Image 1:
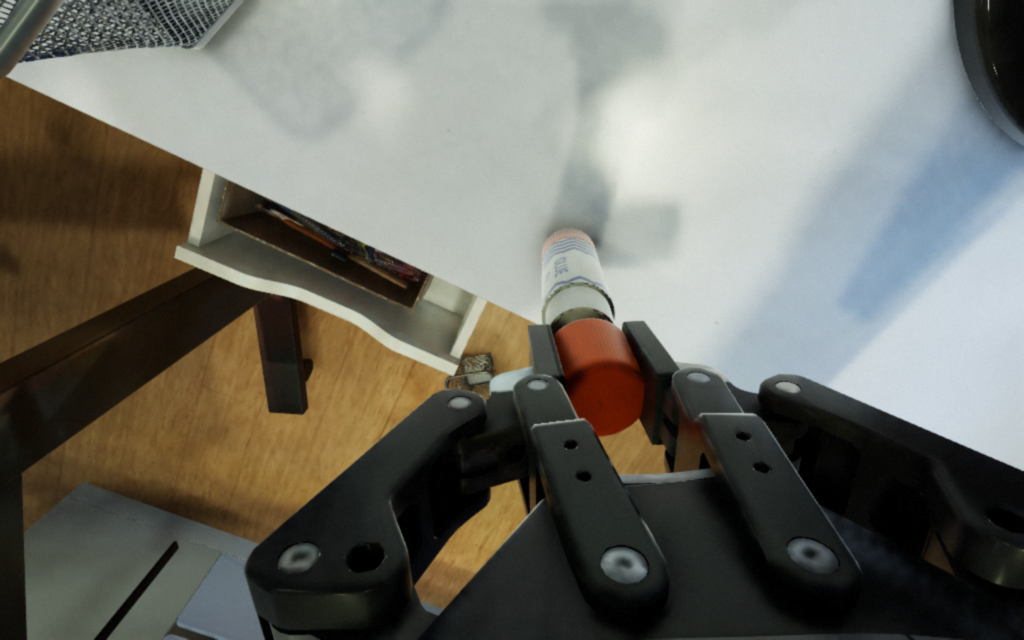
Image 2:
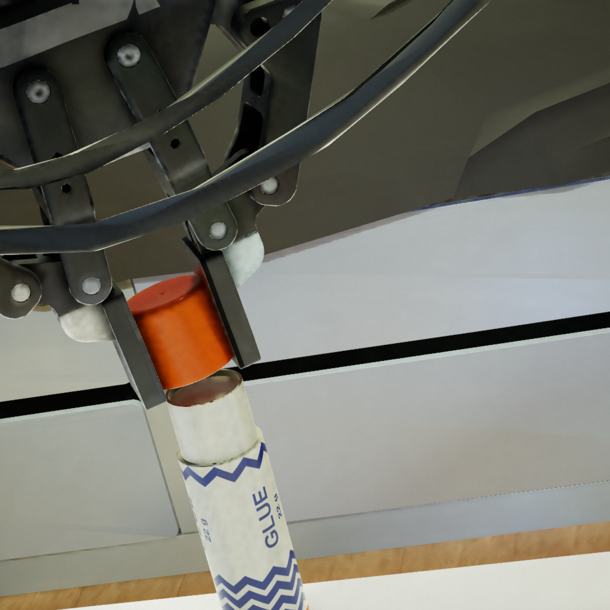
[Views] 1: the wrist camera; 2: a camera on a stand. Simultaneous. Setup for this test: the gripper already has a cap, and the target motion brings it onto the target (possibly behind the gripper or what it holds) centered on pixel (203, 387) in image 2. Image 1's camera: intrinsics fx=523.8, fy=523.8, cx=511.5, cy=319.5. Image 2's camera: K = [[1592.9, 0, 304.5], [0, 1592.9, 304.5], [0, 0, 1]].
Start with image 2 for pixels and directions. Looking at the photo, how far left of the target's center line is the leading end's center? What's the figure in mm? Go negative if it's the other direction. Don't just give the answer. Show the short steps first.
Leading end at (192, 367), target at (203, 387)
Gap along the axis ≈ 6.4 mm
Pushed straight on, it lands at (197, 386)
Its miss has a component of 5.5 px left
Scale that way ≈ 3.39 px/mm
Offset = 5.5 / 3.39 = 1.6 mm
So: 1.6
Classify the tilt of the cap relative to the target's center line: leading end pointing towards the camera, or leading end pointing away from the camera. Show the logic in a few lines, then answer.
If it were straight, the cap would be seen about 67° from end-on
It's seen about 71° from end-on
Its rear end leans 71 - 67 = 4° away from the camera, so its leading end points towards the camera
So: towards
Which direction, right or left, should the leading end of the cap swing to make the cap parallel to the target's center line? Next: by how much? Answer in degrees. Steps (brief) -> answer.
Leading end at (192, 367)
20 mm back along its center line: (167, 307)
If it were straight, that would be at (175, 306)
The difference has a component of 7.9 px left
At about 3.45 px/mm, that's 7.9 / 3.45 = 2.3 mm
Its rear end leans asin(2.3 / 20) = 7° that way, so its leading end points right
So: left, 7°
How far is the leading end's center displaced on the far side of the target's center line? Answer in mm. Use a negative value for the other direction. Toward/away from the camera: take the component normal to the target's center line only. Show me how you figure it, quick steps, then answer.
Image 2: leading end at (192, 367), target at (203, 387)
Image 1: leading end at (587, 355), target at (581, 340)
Let g be the gap along the axis, d the offset away from image 2's camera, and s the offset to the right in image 2
s ≈ -1.6 mm
In image 2 it looks 6.6 mm out along the axis: 0.91 g + 0.41 d = 6.6
In image 1 it looks 5.0 mm out along the axis: 0.44 g + 0.85 d - 0.27 s = 5.0
Solving: g = 6.3 mm, d = 2.1 mm
So: 2.1
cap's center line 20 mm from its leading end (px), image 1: (599, 392)
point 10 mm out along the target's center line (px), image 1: (583, 354)
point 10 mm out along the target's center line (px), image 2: (195, 357)
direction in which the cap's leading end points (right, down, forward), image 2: [0.34, 0.88, 0.32]
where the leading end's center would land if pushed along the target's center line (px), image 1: (585, 346)
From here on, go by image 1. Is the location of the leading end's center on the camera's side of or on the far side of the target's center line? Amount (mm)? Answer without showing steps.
far side, 2.4 mm
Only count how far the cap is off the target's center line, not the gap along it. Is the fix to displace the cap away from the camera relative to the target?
No
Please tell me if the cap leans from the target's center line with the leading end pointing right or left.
left
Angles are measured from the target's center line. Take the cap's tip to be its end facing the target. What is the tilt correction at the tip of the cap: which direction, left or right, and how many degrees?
Right, 5°
